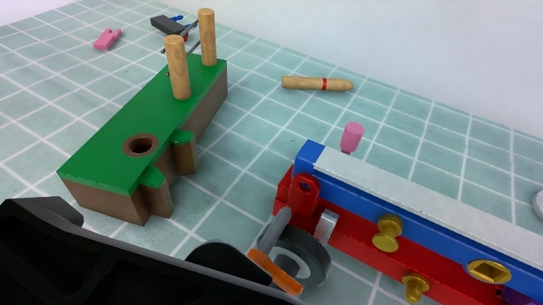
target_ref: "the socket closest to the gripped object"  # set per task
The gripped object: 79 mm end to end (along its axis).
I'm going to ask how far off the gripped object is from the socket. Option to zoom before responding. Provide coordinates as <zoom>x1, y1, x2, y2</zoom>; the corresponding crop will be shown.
<zoom>250, 150, 350, 250</zoom>
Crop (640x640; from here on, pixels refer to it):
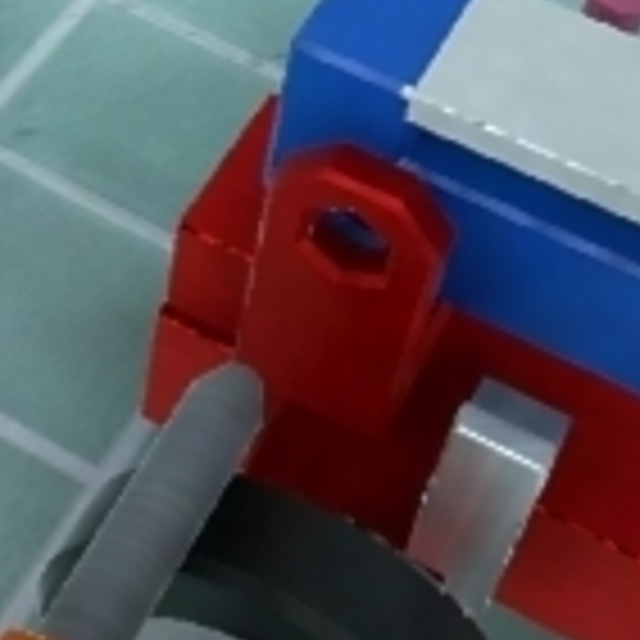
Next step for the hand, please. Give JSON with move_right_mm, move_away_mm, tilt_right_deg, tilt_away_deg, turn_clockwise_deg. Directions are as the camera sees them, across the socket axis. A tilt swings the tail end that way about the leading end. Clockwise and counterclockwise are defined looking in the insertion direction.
{"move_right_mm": 1.8, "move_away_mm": -10.0, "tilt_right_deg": -1, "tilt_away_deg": 1, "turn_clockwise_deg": 0}
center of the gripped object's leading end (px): (243, 377)
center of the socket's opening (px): (345, 248)
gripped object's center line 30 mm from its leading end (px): (99, 613)
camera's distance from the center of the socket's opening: 19.2 cm
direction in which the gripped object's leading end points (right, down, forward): [0.47, -0.59, 0.66]
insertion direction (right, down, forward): [0.48, -0.60, 0.64]
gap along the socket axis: 13.1 mm
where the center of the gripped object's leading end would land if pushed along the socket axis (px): (299, 288)
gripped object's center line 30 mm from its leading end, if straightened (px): (94, 614)
